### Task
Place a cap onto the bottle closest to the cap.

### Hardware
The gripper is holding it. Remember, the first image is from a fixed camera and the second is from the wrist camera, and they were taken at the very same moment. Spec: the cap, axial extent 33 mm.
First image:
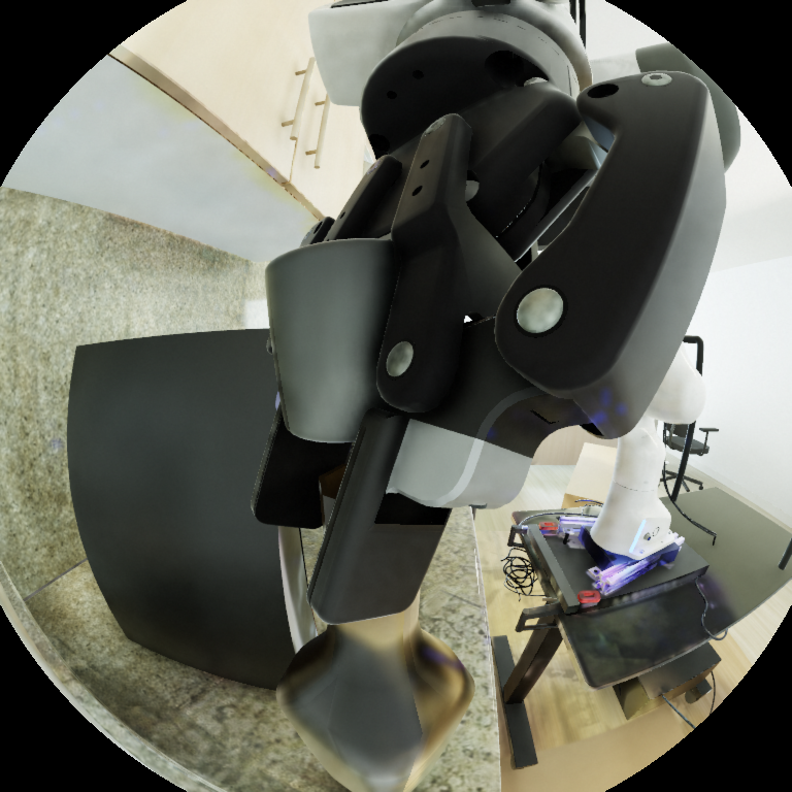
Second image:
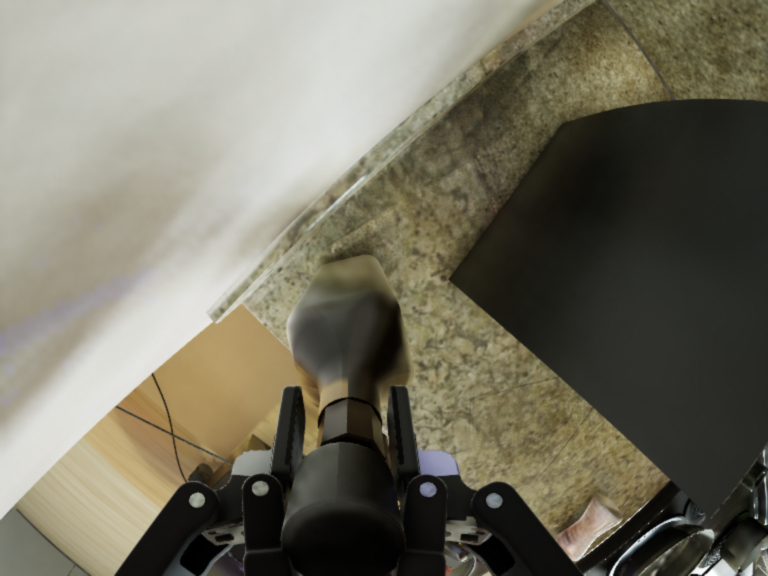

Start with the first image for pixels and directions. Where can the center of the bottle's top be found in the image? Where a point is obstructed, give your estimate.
x=370, y=481
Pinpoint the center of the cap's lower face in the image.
x=358, y=417
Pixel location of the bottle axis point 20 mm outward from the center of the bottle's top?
x=370, y=397
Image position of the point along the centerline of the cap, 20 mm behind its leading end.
x=347, y=321
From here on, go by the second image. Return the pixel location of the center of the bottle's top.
x=349, y=461
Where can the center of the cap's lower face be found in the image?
x=343, y=482
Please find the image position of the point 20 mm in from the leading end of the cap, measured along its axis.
x=343, y=520
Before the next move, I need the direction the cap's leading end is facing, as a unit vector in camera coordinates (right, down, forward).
[-0.09, -0.06, 0.99]
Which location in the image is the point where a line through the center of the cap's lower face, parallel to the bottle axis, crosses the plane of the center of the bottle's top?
x=344, y=452
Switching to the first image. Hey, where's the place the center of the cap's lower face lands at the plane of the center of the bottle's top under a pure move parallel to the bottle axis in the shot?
x=359, y=487
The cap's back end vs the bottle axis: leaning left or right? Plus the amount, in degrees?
7° left
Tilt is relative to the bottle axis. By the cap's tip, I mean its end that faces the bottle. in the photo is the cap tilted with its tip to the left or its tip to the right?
right
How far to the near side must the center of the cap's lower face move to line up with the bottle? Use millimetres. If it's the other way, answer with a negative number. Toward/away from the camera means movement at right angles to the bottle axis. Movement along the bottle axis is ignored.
-3.6
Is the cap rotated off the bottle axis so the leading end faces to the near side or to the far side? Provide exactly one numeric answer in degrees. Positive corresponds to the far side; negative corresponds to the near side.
4
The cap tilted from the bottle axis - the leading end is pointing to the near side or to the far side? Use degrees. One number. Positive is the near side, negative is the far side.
-4
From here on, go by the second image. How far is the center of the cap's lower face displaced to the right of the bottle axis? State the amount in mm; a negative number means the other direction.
-1.8
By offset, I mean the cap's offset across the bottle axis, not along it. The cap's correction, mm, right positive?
1.8 mm
